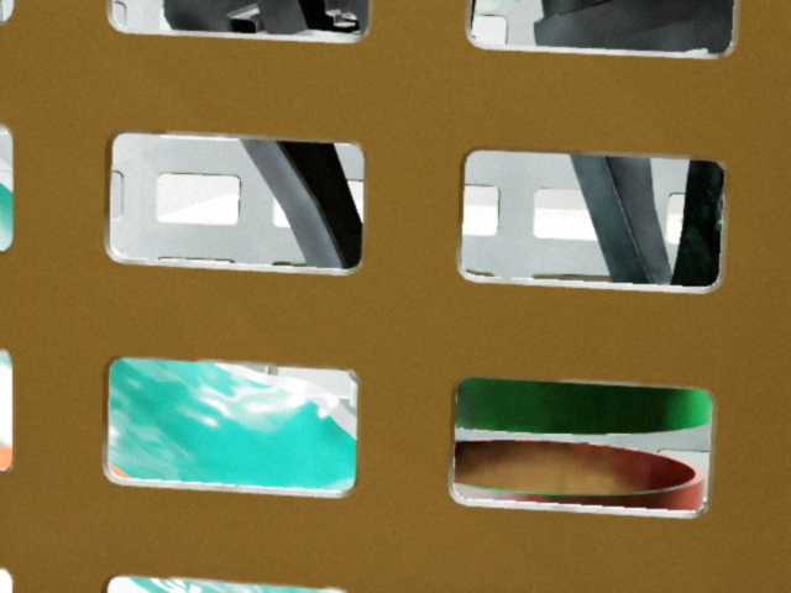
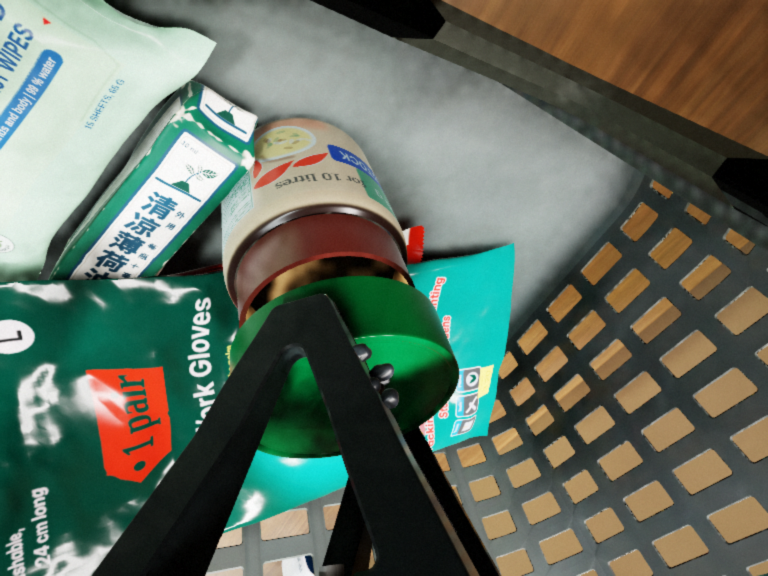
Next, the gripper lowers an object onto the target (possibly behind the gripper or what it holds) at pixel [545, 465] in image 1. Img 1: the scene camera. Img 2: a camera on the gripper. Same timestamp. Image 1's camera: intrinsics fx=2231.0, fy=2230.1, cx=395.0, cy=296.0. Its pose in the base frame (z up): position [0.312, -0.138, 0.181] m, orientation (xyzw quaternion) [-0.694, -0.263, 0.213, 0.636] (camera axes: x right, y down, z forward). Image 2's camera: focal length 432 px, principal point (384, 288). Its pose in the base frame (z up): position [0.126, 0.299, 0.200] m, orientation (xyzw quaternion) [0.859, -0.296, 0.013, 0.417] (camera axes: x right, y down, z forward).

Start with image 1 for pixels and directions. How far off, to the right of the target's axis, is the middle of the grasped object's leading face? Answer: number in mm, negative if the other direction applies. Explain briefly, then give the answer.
Leading end at (530, 409), target at (545, 465)
Gap along the axis ≈ 10.6 mm
Pushed straight on, it lands at (528, 465)
Its miss has a component of 17.0 px to the left
Scale that way ≈ 5.38 px/mm
Offset = 17.0 / 5.38 = 3.2 mm
Answer: -3.2
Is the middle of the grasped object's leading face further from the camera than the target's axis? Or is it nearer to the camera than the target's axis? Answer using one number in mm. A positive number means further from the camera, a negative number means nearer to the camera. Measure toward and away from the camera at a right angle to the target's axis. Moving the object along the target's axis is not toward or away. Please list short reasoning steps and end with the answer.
Image 1: leading end at (530, 409), target at (545, 465)
Image 2: leading end at (339, 350), target at (332, 319)
Let g be the gap along the axis, d the offset away from image 1's camera, and s the offset to the right in image 1
s ≈ -3.2 mm
In image 1 it looks 10.2 mm out along the axis: 0.98 g + 0.17 d = 10.2
In image 2 it looks -0.2 mm across the axis (right is positive): -0.89 d + 0.46 s = -0.2
Solving: g = 10.7 mm, d = -1.4 mm
Answer: -1.4
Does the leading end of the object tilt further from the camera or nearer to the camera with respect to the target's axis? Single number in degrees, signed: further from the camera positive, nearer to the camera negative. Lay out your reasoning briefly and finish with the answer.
Leading end at (530, 409)
10 mm back along its center line: (532, 355)
If it were straight, that would be at (533, 355)
The difference has a component of 0.2 px further from the camera
At about 0.68 px/mm, that's 0.2 / 0.68 = 0.3 mm
Its tail end leans asin(0.3 / 10) = 2° that way, so its leading end points nearer to the camera
Answer: -2
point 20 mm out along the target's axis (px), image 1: (550, 358)
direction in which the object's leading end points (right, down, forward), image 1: [-0.03, 1.00, 0.08]
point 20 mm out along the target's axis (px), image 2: (345, 368)
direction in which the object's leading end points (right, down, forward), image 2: [-0.25, -0.71, 0.66]
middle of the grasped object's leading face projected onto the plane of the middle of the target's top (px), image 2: (333, 325)
